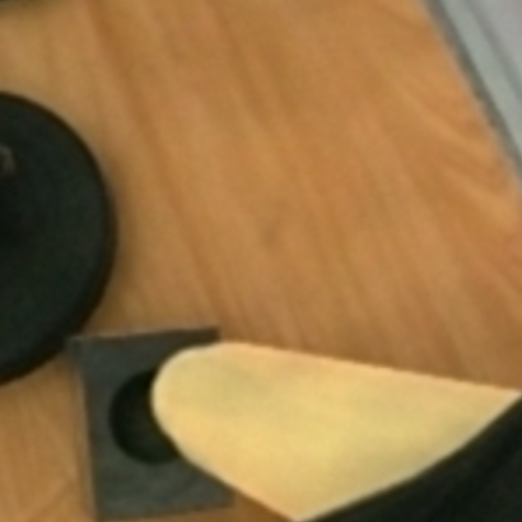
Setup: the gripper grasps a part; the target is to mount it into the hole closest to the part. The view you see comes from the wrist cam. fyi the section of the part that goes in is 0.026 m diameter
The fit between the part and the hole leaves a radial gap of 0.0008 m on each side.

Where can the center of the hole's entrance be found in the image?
(155, 417)
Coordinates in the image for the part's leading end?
(197, 396)
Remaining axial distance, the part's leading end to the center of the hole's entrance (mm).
Unclear when looking along the axis: roughly 27 to 56 mm. A look from the side would settle it.
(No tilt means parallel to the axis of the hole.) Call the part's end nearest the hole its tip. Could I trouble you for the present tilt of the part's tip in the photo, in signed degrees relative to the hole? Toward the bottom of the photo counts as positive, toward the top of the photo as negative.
-4.3°
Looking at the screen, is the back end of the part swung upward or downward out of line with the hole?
downward
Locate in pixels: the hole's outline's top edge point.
(155, 369)
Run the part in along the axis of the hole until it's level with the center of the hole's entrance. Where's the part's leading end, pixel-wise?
(165, 389)
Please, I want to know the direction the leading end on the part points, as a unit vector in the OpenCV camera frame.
[-0.49, -0.05, 0.87]
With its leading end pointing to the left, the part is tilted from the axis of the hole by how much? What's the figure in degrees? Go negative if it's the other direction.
4.4
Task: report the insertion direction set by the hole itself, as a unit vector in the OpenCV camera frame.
[-0.42, 0.03, 0.91]
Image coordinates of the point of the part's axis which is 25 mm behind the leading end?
(235, 410)
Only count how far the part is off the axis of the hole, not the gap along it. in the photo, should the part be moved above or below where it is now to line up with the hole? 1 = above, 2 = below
2
